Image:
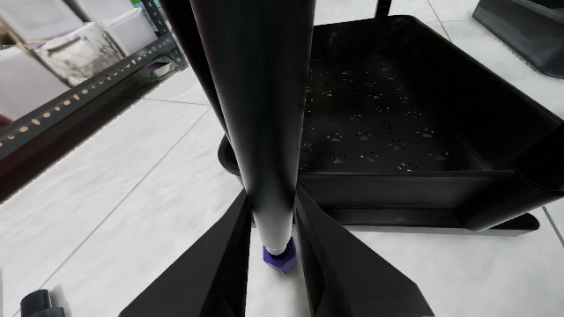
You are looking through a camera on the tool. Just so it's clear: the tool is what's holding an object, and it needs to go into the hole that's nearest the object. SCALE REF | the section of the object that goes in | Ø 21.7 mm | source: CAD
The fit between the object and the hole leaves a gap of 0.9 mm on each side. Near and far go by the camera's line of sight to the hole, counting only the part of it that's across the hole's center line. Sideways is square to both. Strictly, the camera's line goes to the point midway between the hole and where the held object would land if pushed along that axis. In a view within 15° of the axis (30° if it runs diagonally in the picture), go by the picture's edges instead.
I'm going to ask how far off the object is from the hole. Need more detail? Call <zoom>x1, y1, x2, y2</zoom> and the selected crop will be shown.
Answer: <zoom>220, 200, 320, 300</zoom>
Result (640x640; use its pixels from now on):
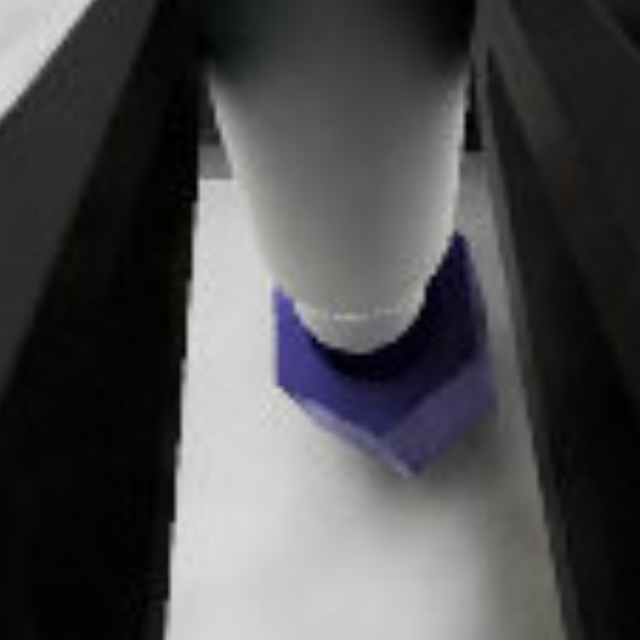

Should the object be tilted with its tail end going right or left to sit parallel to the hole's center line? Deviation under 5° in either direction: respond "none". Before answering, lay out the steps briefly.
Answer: Leading end at [358, 280]
50 mm back along its center line: [348, 167]
If it were straight, that would be at [294, 171]
The difference has a component of 48.2 px right
At about 7.98 px/mm, that's 48.2 / 7.98 = 6.0 mm
Its tail end leans asin(6.0 / 50) = 7° that way, so its leading end points left
Answer: Left

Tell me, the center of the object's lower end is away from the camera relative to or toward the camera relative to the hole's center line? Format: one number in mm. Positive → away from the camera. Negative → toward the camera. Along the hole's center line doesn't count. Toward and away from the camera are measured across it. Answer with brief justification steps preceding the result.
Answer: Leading end at [358, 280], hole at [371, 306]
Gap along the axis ≈ 16.0 mm
Pushed straight in, it lands at [373, 306]
Its miss has a component of 1.3 px toward the camera
Scale that way ≈ 5.97 px/mm
Offset = 1.3 / 5.97 = 0.2 mm
Answer: -0.2

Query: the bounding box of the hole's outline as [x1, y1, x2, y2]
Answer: [304, 236, 439, 382]

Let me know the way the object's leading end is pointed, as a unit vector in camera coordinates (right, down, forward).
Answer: [0.00, 0.65, 0.76]

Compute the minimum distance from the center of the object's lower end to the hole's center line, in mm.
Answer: 0.3 mm
